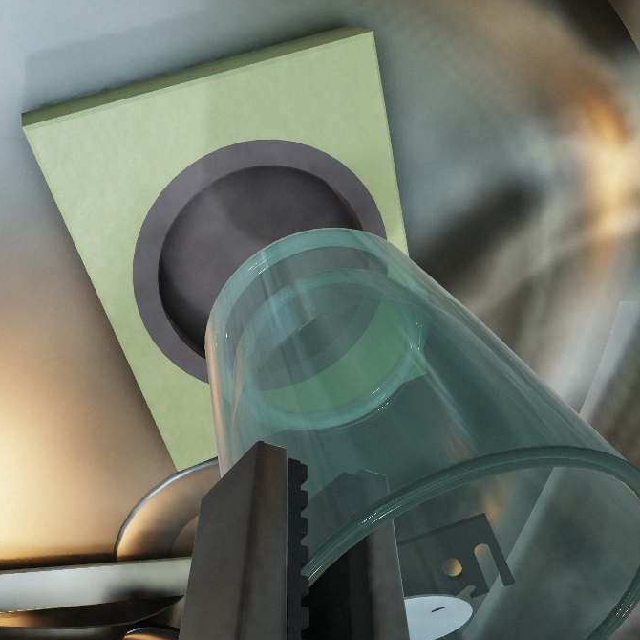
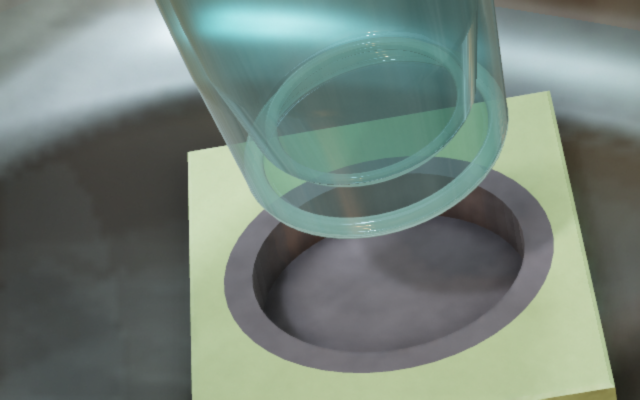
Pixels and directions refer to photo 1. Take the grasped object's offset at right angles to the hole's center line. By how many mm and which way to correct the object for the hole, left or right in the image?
3 mm left
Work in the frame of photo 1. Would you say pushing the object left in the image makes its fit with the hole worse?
No
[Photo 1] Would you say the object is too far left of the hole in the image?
No
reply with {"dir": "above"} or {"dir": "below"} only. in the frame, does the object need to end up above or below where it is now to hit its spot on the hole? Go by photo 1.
{"dir": "above"}
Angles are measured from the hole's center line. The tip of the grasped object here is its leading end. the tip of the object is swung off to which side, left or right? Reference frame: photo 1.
right
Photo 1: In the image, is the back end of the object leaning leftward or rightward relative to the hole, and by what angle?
Leftward, 3.4°
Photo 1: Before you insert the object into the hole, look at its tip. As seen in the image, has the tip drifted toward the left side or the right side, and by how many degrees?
The right side, 3.4 degrees
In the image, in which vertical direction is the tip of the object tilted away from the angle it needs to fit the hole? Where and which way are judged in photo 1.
Up
